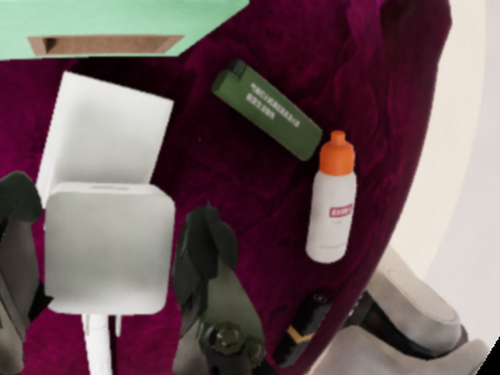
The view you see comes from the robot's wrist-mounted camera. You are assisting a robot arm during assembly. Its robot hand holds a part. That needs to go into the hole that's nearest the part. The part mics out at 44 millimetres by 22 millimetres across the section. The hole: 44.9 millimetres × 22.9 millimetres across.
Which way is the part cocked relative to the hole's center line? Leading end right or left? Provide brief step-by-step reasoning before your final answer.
Leading end at x=110, y=188
50 mm back along its center line: x=103, y=307
If it were straight, that would be at x=113, y=306
The difference has a component of 10.0 px left
At about 2.52 px/mm, that's 10.0 / 2.52 = 4.0 mm
Its back end leans asin(4.0 / 50) = 5° that way, so its leading end points right
So: Right
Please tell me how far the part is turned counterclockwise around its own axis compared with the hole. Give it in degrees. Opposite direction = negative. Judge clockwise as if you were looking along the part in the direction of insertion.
4
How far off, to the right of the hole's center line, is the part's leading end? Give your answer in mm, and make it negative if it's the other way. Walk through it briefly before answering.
Leading end at x=110, y=188, hole at x=104, y=45
Gap along the axis ≈ 53.0 mm
Pushed straight in, it lands at x=104, y=44
Its miss has a component of 0.3 px left
Scale that way ≈ 2.67 px/mm
Offset = 0.3 / 2.67 = 0.1 mm
So: -0.1
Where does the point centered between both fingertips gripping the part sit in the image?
x=110, y=214
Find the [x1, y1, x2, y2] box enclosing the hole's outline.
[42, 36, 170, 54]
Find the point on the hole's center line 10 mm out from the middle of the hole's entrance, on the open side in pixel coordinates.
x=105, y=71
